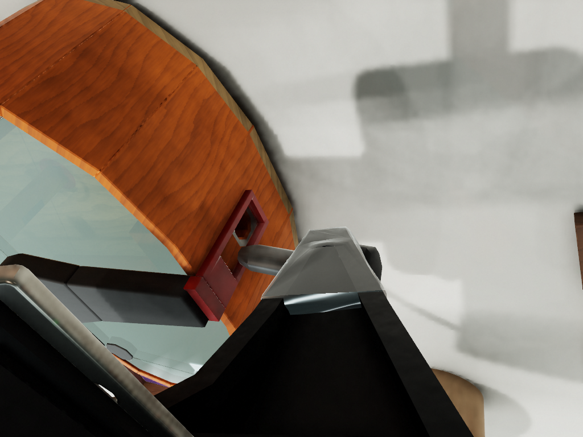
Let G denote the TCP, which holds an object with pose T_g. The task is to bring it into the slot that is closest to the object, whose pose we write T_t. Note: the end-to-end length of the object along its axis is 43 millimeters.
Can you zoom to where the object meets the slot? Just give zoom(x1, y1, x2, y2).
zoom(160, 170, 340, 350)
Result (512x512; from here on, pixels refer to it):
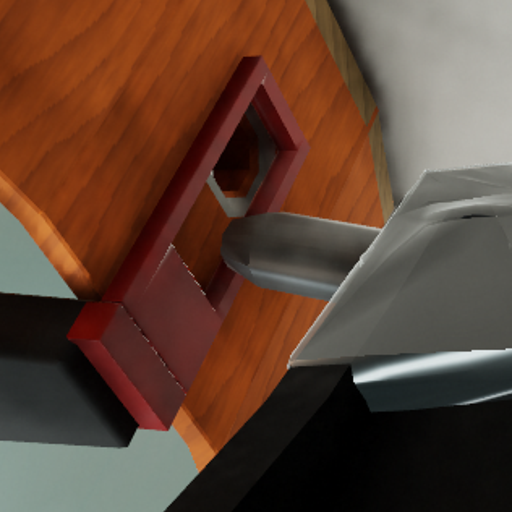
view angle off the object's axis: 56 deg
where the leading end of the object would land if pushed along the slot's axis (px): (197, 241)
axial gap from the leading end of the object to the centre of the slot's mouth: 4.8 mm
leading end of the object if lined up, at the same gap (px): (272, 194)
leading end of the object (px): (233, 241)

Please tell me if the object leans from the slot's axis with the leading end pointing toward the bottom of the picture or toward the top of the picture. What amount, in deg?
9 deg up

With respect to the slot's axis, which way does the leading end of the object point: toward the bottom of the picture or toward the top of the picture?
up
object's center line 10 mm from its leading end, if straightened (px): (311, 242)
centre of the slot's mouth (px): (238, 194)
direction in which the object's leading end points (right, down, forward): [-0.87, -0.12, 0.48]
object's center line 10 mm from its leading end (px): (310, 256)

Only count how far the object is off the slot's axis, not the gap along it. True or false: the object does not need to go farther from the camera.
False
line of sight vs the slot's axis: 56 deg
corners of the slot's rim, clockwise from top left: (260, 91), (293, 151), (215, 304), (176, 244)
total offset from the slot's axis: 9.7 mm
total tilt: 9 deg
